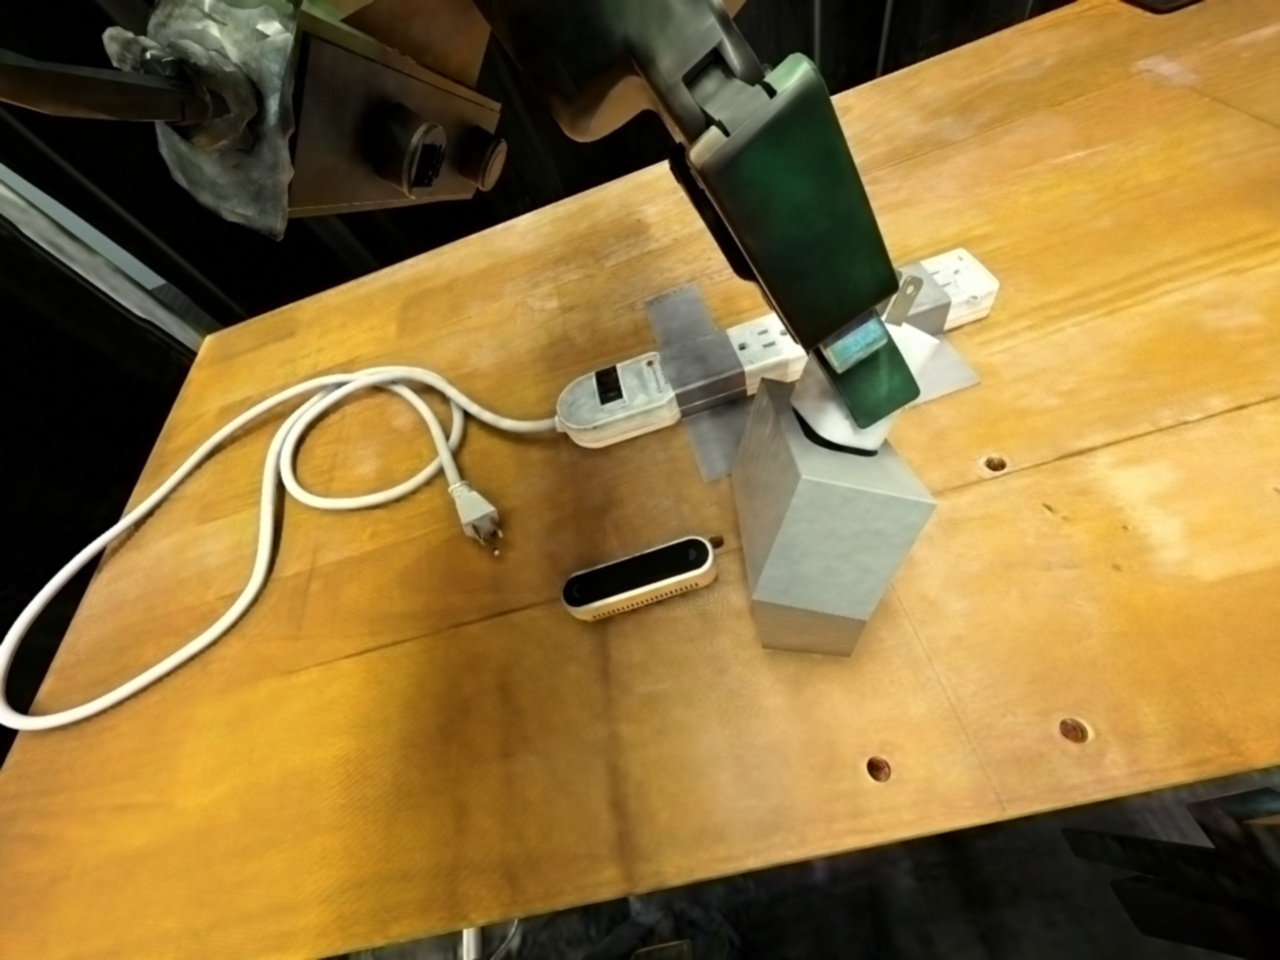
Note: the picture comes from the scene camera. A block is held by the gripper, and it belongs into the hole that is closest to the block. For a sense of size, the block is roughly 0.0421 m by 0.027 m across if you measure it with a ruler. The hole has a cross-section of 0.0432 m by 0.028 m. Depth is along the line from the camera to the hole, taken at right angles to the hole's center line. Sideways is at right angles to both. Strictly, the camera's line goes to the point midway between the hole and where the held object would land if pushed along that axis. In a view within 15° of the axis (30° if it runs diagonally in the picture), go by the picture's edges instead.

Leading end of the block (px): (831, 422)
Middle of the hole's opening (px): (832, 428)
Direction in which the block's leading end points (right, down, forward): [-0.24, 0.83, 0.51]
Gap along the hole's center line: 1.5 mm
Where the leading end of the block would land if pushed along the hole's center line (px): (830, 425)
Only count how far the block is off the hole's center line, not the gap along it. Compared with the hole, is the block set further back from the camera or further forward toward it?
Further back
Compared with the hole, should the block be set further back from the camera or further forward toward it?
Further forward
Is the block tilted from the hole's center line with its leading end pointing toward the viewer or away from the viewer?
Toward
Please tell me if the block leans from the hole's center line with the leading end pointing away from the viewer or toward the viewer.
Toward
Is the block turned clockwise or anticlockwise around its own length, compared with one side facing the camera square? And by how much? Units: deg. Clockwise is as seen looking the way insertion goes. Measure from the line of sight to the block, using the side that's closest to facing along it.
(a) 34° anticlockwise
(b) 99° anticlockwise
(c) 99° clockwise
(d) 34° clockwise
a
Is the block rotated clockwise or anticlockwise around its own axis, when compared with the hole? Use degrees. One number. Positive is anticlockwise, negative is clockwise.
+10
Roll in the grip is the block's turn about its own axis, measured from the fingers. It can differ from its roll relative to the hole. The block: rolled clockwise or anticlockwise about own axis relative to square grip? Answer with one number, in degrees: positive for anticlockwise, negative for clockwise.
+11
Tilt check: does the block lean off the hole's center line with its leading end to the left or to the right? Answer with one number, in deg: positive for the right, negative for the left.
-3
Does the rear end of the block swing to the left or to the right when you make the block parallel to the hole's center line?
Left
